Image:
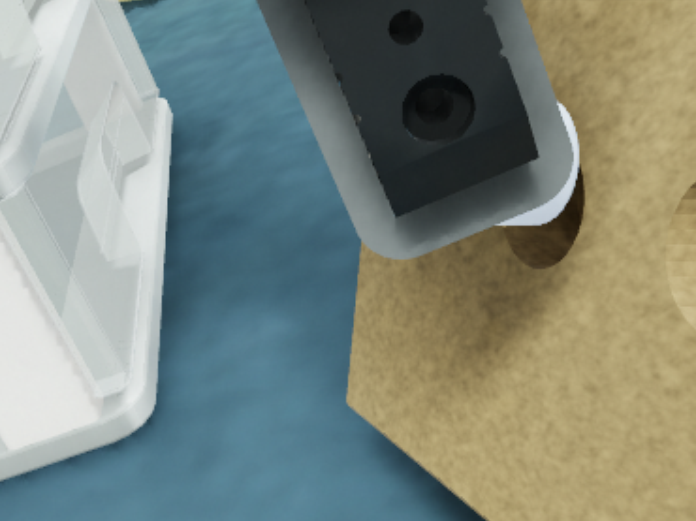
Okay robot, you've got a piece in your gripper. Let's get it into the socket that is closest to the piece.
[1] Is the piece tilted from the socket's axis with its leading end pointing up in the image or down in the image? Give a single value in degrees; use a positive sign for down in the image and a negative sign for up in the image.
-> 0

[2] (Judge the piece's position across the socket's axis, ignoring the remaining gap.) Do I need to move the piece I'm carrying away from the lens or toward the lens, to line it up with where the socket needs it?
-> I need to move it away from the lens.

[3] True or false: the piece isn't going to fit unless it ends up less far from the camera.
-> False

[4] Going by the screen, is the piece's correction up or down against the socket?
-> The correction is down on the screen.

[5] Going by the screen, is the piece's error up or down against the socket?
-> The error is up on the screen.
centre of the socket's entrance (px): [539, 199]
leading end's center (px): [541, 160]
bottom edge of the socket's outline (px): [536, 269]
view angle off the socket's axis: 55°
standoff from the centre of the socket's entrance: 2 mm
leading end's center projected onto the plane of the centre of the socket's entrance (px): [557, 161]
